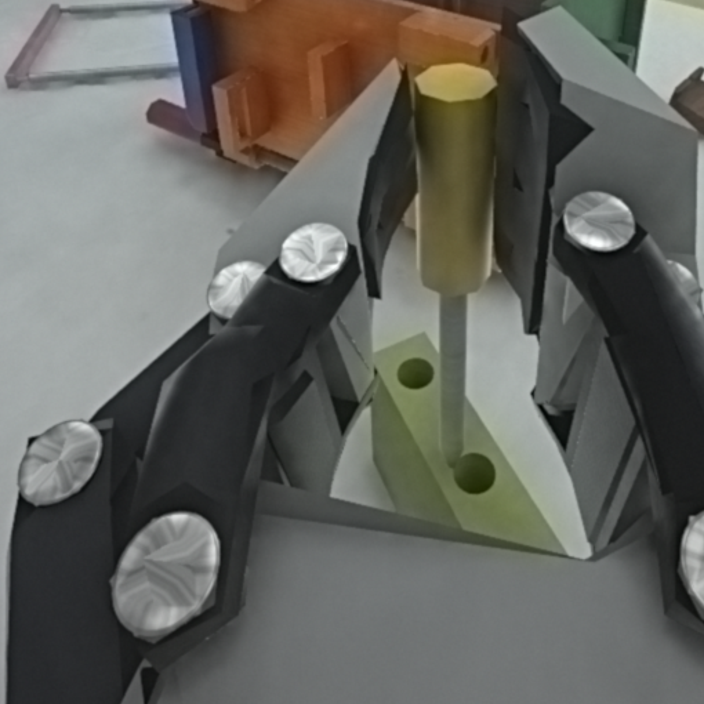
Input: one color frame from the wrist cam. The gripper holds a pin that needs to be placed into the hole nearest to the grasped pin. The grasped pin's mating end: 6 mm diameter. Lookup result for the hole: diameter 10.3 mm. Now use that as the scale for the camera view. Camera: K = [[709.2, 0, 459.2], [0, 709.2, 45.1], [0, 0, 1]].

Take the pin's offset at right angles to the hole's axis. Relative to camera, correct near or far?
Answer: Near
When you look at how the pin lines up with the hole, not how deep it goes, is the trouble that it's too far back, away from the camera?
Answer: Yes
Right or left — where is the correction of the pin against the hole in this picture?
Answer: Right
